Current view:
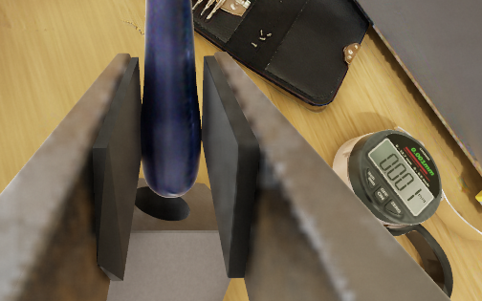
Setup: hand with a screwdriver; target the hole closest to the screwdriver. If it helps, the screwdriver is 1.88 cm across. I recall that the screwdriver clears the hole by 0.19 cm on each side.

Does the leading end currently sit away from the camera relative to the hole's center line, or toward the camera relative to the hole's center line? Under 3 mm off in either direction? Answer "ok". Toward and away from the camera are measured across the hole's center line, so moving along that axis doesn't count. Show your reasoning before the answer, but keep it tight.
Leading end at (171, 191), hole at (161, 202)
Gap along the axis ≈ 12.0 mm
Pushed straight in, it lands at (160, 223)
Its miss has a component of 20.0 px toward the camera
Scale that way ≈ 1.47 px/mm
Offset = 20.0 / 1.47 = 13.6 mm
Answer: toward

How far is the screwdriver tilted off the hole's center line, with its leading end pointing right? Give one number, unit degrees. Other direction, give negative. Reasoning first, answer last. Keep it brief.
Leading end at (171, 191)
50 mm back along its center line: (165, 29)
If it were straight, that would be at (222, 38)
The difference has a component of 55.2 px left
At about 3.53 px/mm, that's 55.2 / 3.53 = 15.6 mm
Its back end leans asin(15.6 / 50) = 18° that way, so its leading end points right
Answer: +18

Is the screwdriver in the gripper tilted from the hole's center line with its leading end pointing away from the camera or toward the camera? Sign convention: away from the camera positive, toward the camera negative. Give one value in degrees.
+6

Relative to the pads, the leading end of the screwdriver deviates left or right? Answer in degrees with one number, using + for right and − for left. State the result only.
+1

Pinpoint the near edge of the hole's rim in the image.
(155, 217)

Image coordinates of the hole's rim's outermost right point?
(190, 212)

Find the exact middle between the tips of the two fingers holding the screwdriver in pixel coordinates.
(173, 100)

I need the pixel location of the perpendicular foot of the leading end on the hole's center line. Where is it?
(170, 173)
